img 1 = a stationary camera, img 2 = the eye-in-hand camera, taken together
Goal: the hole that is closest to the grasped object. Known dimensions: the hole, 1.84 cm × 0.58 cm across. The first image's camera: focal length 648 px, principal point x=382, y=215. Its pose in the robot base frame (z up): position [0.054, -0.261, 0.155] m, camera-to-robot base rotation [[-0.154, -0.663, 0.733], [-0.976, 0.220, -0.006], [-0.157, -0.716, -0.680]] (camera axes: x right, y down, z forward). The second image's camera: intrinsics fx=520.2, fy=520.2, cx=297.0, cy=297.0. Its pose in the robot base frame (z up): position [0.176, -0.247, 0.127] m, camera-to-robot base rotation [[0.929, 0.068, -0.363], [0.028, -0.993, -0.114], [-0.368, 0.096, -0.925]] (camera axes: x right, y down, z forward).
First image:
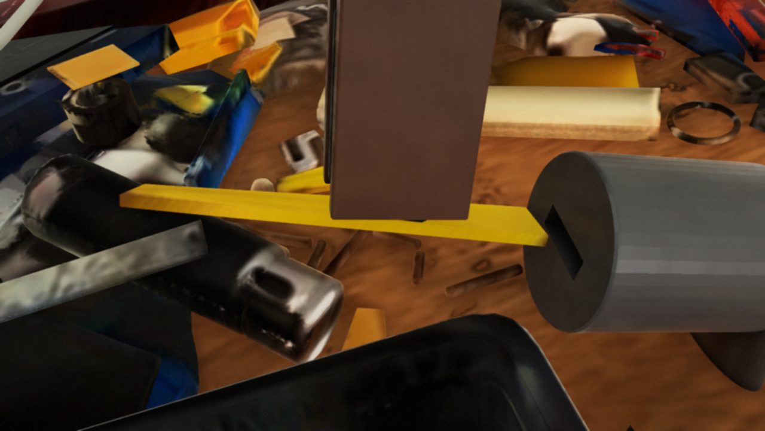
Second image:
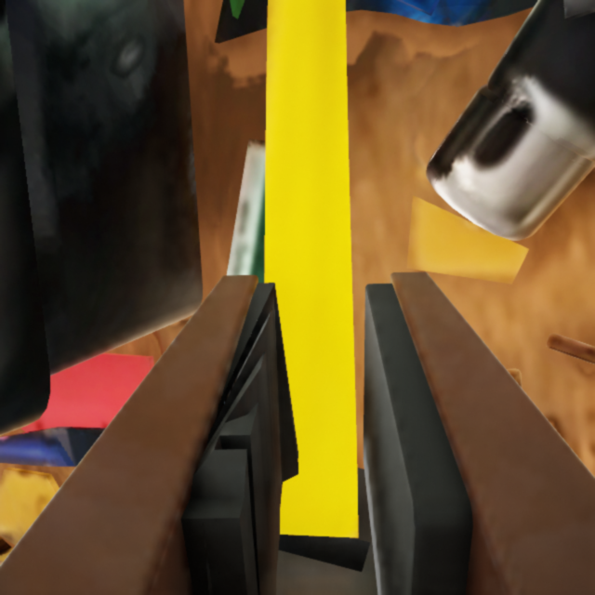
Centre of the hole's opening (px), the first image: x=562, y=241
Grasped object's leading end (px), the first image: x=535, y=226
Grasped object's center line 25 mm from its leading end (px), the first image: x=422, y=217
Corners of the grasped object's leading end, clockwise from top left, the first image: x=525, y=207, x=548, y=235, x=546, y=246, x=523, y=217
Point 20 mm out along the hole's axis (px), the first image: x=477, y=238
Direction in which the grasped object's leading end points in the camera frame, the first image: [0.98, 0.08, 0.16]
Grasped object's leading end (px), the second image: x=310, y=529
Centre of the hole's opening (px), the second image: x=313, y=543
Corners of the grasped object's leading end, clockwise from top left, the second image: x=263, y=521, x=357, y=524, x=358, y=537, x=262, y=534
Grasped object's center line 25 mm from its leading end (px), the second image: x=310, y=401
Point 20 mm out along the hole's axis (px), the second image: x=302, y=452
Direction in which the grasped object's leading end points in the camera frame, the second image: [0.01, 0.90, 0.43]
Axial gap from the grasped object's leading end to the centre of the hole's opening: 7 mm
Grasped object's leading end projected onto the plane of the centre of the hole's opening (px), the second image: x=314, y=560
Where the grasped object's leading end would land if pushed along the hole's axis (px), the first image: x=566, y=227
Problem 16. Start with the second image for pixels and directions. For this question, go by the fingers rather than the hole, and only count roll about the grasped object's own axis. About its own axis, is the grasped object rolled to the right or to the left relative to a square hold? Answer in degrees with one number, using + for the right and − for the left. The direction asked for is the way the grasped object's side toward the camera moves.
-0.9
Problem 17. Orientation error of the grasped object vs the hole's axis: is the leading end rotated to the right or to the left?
Left
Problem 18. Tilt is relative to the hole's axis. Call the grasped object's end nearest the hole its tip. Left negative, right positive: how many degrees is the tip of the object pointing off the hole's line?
-5.0°
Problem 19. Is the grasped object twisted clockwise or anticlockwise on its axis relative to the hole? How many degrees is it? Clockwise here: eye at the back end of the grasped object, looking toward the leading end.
17.6° anticlockwise
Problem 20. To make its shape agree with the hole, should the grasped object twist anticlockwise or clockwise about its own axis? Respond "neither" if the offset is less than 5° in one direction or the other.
Clockwise
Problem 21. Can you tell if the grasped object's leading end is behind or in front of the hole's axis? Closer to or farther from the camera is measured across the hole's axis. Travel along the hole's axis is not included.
In front
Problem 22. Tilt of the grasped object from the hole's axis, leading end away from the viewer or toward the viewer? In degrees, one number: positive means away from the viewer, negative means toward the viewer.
0.9
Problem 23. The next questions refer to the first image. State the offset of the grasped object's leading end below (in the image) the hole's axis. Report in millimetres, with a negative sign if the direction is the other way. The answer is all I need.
-3
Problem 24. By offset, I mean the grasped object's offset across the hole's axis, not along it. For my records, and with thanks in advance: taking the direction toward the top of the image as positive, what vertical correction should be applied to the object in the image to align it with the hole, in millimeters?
-3 mm
